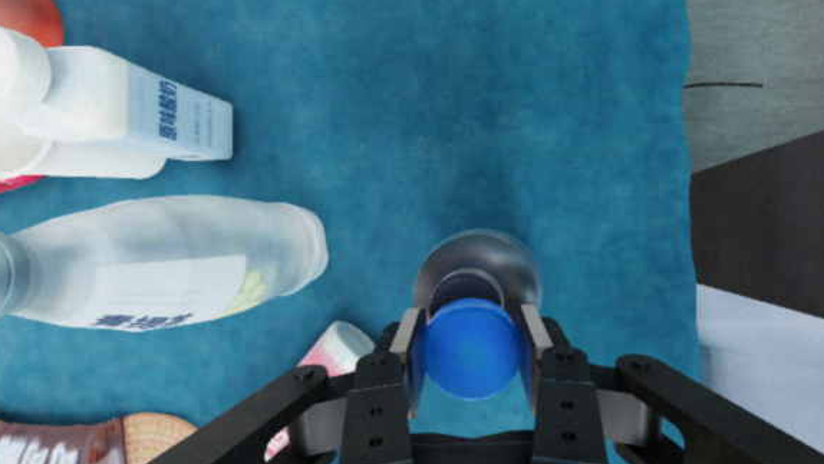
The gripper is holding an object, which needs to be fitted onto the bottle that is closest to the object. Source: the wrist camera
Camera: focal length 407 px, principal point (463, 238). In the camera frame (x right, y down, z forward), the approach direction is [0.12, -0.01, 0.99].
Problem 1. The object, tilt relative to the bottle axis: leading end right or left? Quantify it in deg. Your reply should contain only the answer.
Left, 7 degrees
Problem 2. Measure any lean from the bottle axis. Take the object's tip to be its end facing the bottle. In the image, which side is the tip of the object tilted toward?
Left
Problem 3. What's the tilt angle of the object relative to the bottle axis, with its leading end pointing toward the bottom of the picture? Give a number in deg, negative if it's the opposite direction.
0
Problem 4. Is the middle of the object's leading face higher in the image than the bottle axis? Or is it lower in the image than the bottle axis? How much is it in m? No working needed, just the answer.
Lower, 0.0111 m
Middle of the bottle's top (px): (464, 310)
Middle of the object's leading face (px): (471, 341)
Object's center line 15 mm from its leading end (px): (471, 353)
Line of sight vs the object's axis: 15 degrees
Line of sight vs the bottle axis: 13 degrees
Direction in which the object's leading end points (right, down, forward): [0.00, -0.02, 1.00]
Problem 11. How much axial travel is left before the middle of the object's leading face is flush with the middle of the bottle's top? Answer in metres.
Can't tell exactly from nearly end-on: about 0.0000 to 0.0150 m. A look from the side would settle it.
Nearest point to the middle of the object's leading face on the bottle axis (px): (463, 311)
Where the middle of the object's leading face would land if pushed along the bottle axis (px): (471, 339)
